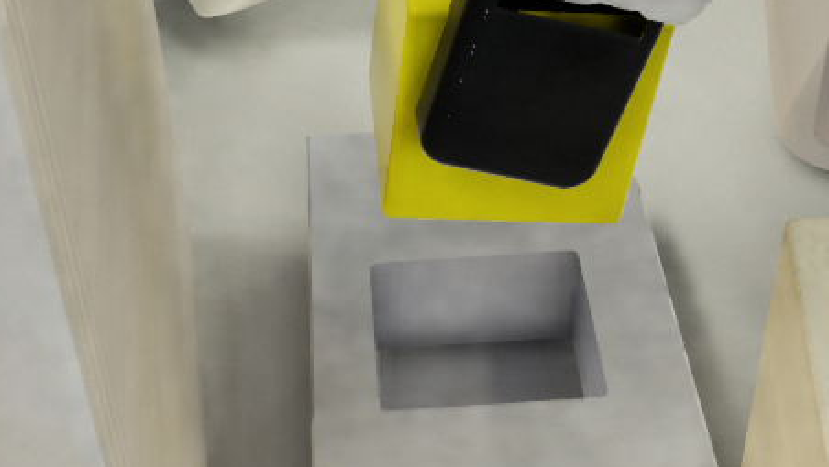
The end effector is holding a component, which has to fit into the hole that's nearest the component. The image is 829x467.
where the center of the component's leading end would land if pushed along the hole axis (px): (487, 317)
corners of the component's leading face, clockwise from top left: (367, 76), (582, 84), (620, 228), (381, 221)
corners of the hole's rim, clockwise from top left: (369, 263), (577, 249), (609, 396), (378, 411)

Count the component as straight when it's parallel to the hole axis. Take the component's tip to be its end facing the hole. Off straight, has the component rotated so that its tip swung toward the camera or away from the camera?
Away from the camera
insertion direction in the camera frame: [0.06, 0.71, 0.70]

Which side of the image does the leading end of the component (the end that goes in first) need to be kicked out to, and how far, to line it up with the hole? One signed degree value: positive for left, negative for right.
-8°

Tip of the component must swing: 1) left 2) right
2
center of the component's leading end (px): (488, 148)
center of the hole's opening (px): (483, 326)
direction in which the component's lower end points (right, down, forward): [-0.09, 0.68, 0.73]

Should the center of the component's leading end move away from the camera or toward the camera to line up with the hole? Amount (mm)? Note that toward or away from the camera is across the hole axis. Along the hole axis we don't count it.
toward, 2.0 mm

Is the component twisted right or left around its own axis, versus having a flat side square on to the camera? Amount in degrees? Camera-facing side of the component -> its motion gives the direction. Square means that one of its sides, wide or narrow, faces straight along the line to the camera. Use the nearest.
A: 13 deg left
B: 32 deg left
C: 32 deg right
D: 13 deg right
D
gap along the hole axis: 29.8 mm
